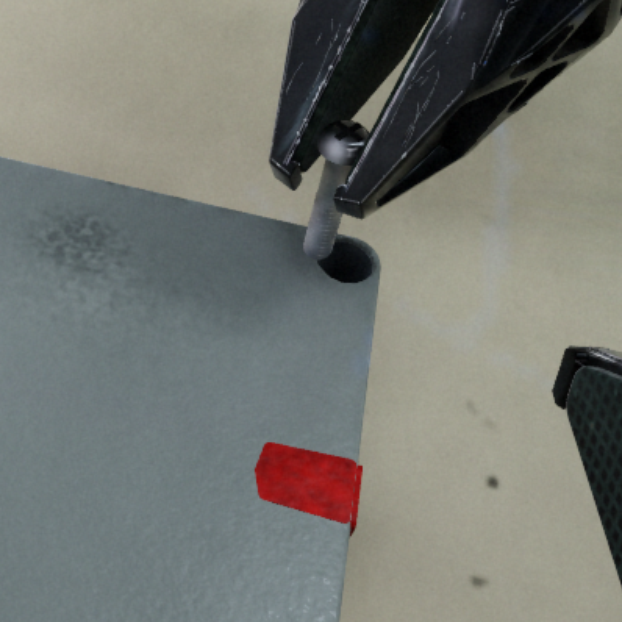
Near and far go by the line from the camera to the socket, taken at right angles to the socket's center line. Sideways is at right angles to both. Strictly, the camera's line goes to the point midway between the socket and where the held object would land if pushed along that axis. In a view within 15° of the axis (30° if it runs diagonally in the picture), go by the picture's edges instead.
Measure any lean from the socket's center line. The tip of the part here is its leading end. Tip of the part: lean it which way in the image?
Left
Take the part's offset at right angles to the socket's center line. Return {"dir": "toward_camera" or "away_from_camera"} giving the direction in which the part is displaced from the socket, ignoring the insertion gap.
{"dir": "toward_camera"}
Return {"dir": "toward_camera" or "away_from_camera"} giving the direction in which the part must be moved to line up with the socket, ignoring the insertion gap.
{"dir": "away_from_camera"}
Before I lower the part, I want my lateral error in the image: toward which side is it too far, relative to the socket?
The left.
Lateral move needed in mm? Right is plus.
4.4 mm
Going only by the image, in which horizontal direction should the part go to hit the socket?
Rightward
